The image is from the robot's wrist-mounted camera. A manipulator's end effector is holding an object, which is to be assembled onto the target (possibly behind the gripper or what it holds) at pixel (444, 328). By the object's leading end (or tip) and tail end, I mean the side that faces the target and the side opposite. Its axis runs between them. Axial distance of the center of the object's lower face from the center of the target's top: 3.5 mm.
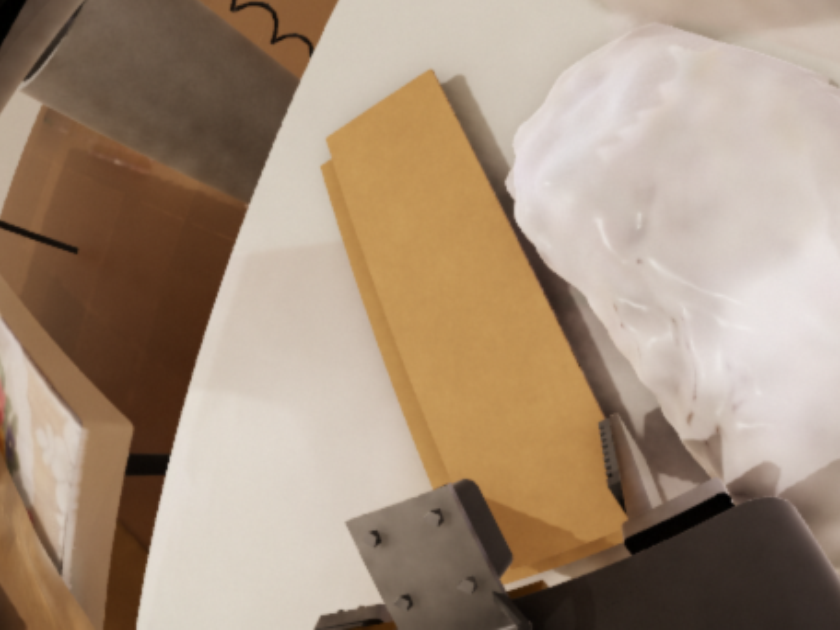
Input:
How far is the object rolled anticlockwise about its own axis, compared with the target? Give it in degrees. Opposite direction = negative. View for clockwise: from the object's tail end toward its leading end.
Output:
0
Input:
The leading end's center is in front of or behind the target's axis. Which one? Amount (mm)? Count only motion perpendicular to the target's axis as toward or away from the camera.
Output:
4.9 mm in front
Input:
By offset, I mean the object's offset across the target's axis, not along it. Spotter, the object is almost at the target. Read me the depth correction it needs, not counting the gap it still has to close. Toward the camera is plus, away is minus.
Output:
-4.9 mm
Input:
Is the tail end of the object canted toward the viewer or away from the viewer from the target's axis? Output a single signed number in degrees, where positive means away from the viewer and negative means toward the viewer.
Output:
-1
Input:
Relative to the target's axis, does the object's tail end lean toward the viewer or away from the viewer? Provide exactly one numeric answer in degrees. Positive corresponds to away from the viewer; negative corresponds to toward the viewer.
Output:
-1
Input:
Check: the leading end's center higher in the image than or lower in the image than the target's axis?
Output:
Higher
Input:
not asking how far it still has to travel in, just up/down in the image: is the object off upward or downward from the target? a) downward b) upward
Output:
b
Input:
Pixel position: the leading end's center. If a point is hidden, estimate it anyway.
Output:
(460, 301)
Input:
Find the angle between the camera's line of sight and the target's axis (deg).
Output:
26
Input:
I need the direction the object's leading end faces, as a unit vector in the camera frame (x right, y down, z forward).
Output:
[0.37, 0.32, 0.87]
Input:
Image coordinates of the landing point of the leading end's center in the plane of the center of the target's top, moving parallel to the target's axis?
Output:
(464, 302)
